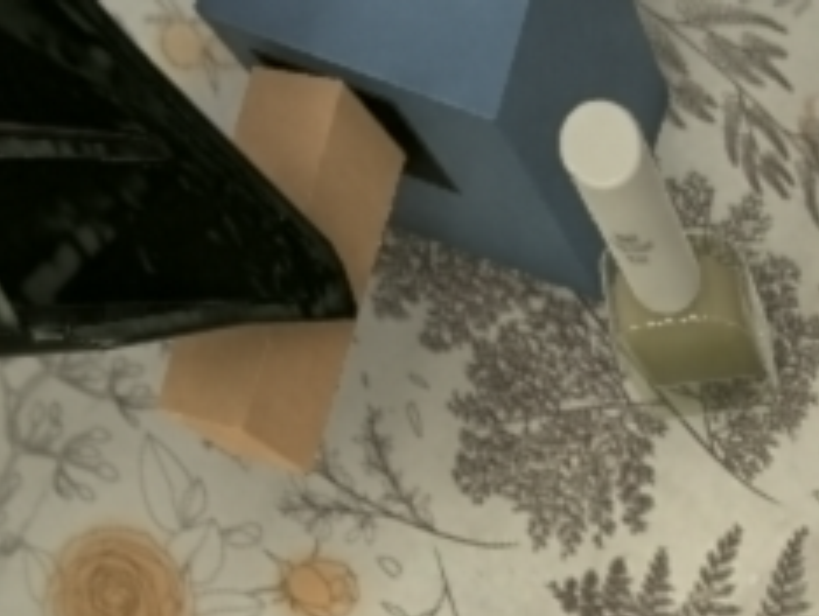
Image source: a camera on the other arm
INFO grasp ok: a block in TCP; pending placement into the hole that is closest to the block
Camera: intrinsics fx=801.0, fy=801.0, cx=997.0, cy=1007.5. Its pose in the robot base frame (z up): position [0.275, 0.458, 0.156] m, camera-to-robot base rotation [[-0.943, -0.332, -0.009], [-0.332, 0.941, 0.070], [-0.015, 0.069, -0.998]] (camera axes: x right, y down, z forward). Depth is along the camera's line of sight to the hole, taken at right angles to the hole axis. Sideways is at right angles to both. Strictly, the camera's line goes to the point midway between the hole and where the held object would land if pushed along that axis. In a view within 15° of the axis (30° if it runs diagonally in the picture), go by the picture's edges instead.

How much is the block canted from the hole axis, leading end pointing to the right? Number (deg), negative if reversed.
1
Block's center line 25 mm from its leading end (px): (299, 223)

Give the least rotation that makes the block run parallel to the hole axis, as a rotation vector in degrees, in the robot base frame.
[-1, 0, 0]
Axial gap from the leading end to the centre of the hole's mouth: 2.0 mm

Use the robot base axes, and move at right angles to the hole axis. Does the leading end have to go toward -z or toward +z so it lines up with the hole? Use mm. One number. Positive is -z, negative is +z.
4.2

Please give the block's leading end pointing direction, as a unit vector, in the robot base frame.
[0.01, -1.00, -0.02]
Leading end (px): (331, 111)
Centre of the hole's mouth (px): (361, 126)
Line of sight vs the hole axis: 65°
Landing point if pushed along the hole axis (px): (334, 102)
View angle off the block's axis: 65°
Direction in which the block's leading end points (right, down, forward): [0.33, -0.94, -0.05]

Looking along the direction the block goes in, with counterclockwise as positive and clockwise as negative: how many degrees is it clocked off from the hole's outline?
11°

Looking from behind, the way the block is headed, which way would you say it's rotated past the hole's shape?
Counterclockwise.

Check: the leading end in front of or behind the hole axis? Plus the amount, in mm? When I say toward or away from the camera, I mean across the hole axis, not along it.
0.8 mm in front
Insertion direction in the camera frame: [0.33, -0.94, -0.07]
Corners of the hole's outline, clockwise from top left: (258, 54), (390, 102), (453, 189), (335, 146)

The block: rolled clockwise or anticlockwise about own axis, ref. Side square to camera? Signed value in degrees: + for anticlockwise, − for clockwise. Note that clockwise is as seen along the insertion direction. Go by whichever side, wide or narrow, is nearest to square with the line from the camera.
-32
